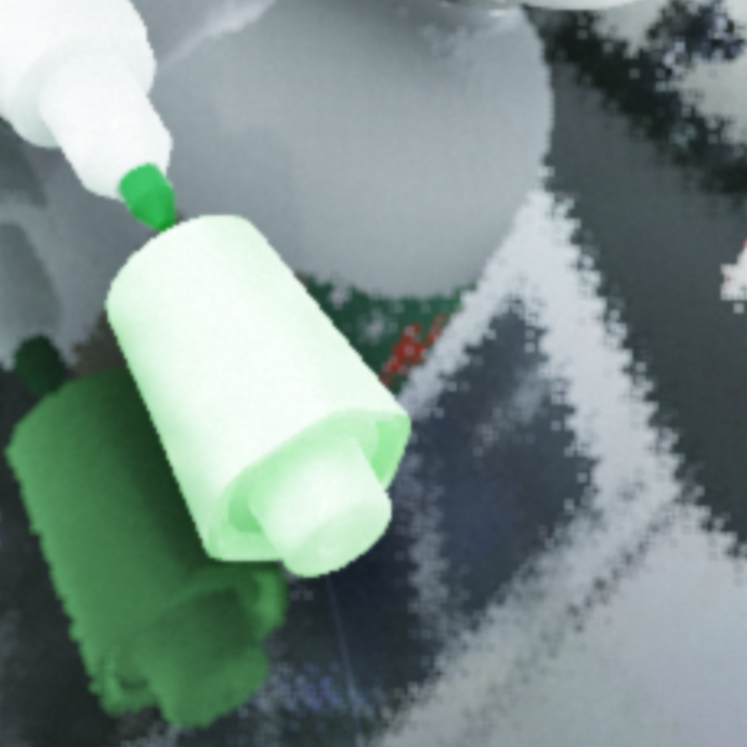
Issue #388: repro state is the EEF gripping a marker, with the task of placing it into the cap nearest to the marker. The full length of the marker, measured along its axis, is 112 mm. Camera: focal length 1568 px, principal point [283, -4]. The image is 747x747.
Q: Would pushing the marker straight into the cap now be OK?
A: Yes. It's lined up and straight, so push it straight in.
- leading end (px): [167, 226]
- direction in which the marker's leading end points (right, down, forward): [0.47, 0.60, -0.64]
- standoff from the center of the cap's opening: 4.9 mm
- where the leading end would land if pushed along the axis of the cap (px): [191, 265]
